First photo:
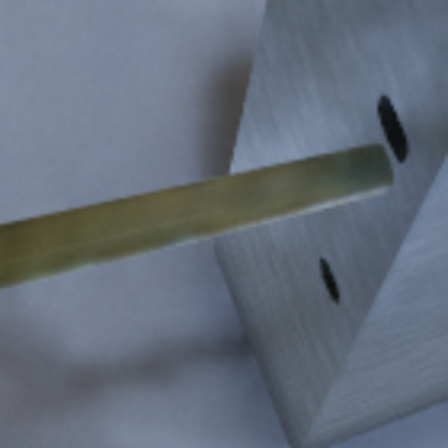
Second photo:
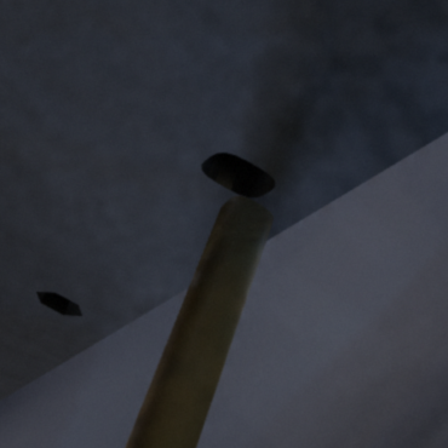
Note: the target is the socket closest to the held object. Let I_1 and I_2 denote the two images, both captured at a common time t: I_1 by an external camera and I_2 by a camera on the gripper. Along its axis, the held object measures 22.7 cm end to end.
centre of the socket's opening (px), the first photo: (392,128)
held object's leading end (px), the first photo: (381,167)
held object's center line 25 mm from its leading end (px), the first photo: (102,233)
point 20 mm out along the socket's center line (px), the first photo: (169,206)
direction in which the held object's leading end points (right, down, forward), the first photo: [0.90, -0.16, 0.41]
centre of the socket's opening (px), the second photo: (238,175)
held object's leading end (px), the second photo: (246,214)
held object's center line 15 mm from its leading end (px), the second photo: (191,363)
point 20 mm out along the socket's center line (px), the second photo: (147,398)
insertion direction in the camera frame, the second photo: [0.36, -0.85, 0.39]
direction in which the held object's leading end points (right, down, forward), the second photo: [0.31, -0.76, 0.58]
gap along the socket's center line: 1.8 mm
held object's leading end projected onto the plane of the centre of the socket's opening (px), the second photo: (254,196)
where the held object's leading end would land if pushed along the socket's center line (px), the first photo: (400,160)
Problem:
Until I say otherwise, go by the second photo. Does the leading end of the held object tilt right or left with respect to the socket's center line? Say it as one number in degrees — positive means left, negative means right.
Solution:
1
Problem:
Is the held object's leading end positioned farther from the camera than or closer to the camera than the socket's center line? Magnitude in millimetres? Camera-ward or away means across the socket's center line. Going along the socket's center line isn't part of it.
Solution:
farther, 2.3 mm
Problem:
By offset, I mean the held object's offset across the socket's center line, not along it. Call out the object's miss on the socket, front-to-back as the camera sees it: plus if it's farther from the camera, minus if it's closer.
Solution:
+2.3 mm
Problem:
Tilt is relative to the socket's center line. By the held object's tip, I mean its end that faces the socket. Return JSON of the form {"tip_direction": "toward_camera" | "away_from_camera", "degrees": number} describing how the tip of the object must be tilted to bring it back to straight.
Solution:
{"tip_direction": "toward_camera", "degrees": 12}
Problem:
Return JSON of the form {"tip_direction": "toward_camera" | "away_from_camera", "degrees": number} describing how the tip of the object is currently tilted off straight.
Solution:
{"tip_direction": "away_from_camera", "degrees": 12}
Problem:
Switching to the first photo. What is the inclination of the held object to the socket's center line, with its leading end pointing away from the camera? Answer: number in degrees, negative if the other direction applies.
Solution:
11
